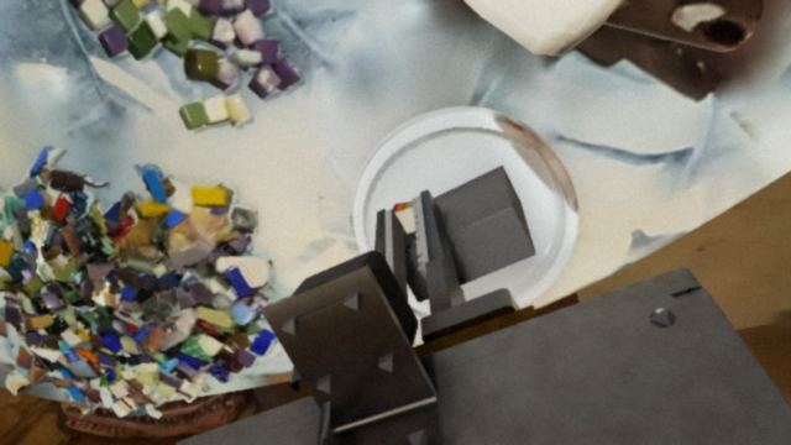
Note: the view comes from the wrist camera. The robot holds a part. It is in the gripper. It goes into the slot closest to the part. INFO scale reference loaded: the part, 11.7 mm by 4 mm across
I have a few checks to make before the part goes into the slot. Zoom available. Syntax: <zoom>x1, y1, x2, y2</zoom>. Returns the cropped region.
<zoom>350, 160, 480, 290</zoom>
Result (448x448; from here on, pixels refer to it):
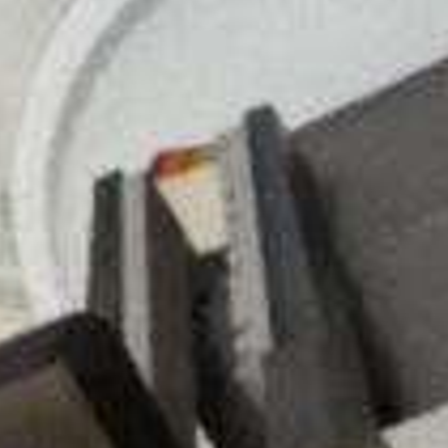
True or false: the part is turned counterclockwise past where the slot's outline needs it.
False
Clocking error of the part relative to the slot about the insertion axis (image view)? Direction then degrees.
CW 22.6 deg
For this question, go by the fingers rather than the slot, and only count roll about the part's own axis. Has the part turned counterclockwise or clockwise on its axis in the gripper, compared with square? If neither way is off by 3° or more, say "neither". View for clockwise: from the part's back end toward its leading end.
clockwise
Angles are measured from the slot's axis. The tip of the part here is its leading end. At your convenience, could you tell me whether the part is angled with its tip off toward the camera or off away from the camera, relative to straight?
Away
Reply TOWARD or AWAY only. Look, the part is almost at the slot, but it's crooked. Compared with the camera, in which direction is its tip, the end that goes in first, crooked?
AWAY
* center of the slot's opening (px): x=236, y=283
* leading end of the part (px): x=240, y=240
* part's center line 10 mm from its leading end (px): x=206, y=181
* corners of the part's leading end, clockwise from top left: x=206, y=234, x=285, y=225, x=275, y=247, x=195, y=255
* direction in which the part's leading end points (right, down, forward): [0.44, 0.73, 0.52]
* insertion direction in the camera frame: [0.48, 0.84, 0.25]
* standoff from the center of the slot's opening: 4.0 mm
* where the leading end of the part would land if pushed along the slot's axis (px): x=255, y=267
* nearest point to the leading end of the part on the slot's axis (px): x=221, y=257
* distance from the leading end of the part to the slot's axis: 3.8 mm
